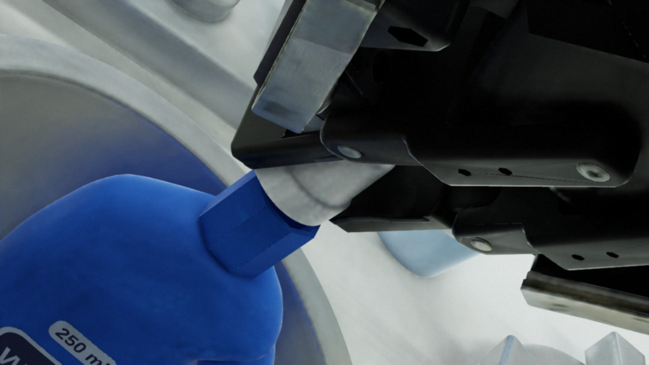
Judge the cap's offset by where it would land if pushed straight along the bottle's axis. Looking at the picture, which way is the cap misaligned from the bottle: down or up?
Up
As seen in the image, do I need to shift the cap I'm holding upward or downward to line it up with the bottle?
downward
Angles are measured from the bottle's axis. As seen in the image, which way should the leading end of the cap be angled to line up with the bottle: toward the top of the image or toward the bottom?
bottom
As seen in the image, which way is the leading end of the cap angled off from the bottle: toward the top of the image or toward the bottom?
top
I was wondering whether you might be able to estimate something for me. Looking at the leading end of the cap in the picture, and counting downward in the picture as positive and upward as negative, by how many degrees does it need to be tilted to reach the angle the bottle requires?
+2°
